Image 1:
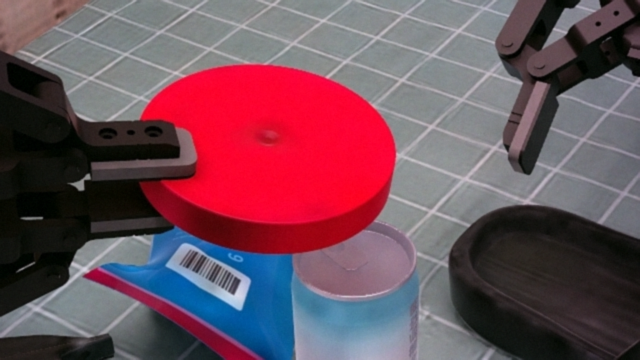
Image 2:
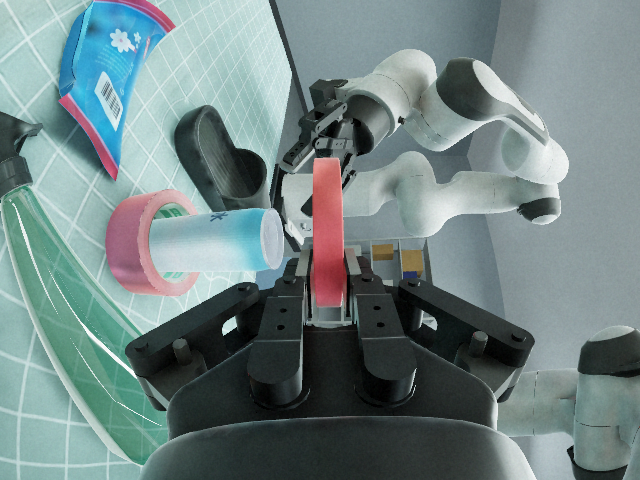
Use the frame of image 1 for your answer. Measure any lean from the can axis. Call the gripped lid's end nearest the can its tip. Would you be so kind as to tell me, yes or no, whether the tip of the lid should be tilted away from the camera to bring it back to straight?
No
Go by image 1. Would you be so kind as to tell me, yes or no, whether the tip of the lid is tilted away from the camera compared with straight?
Yes
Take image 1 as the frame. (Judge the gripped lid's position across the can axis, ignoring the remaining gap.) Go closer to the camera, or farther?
Closer.
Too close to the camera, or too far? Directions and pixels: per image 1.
Too far.
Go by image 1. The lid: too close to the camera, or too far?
Too far
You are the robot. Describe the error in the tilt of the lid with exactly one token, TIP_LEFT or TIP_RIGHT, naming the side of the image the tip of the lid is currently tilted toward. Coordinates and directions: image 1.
TIP_LEFT
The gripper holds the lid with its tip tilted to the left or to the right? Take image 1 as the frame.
The tip is tilted to the left.
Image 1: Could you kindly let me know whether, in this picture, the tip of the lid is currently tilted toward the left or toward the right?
The tip is tilted toward the left.
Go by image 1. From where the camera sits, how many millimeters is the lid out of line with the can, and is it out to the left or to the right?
33.3 mm, to the left
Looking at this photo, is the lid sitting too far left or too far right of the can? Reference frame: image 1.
It's sitting too far left.
